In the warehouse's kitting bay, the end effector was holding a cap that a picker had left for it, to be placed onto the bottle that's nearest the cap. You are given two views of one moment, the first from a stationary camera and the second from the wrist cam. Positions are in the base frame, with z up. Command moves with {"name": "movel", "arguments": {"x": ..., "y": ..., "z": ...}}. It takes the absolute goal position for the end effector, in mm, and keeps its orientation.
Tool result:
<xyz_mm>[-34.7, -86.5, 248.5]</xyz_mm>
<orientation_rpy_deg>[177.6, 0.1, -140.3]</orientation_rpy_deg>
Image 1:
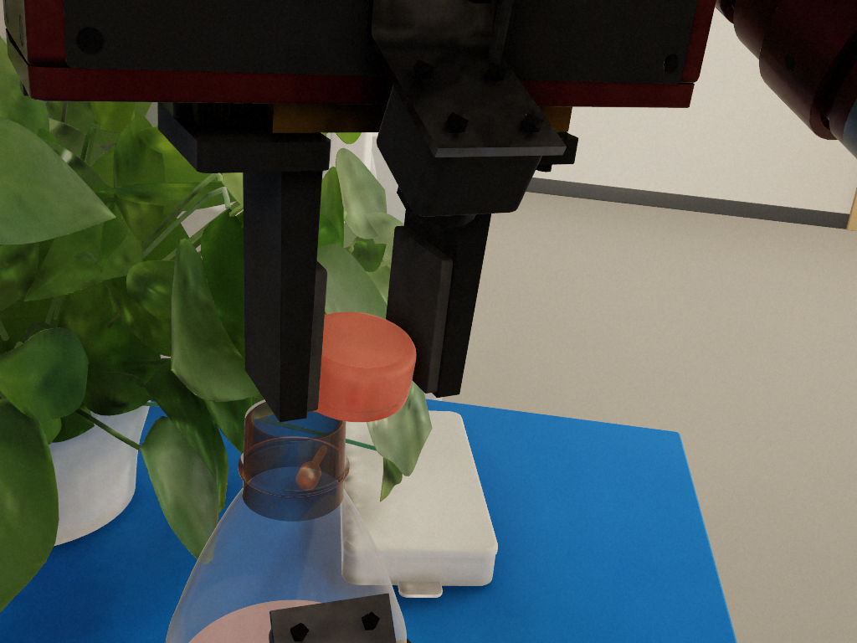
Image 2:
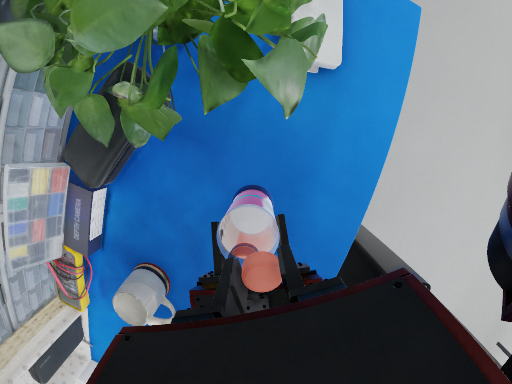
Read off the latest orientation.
[177.6, 0.1, -140.3]
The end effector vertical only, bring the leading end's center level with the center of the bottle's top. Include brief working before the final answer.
Now at [-34.7, -86.5, 248.5]
Move by [0.0, 0.0, -5.6]
x: -34.7 + 0.0 = -34.7
y: -86.5 + 0.0 = -86.5
z: 248.5 - 5.6 = 242.9
Final answer: {"name": "movel", "arguments": {"x": -34.7, "y": -86.5, "z": 242.9}}
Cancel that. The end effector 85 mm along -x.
{"name": "movel", "arguments": {"x": -119.7, "y": -86.5, "z": 248.5}}
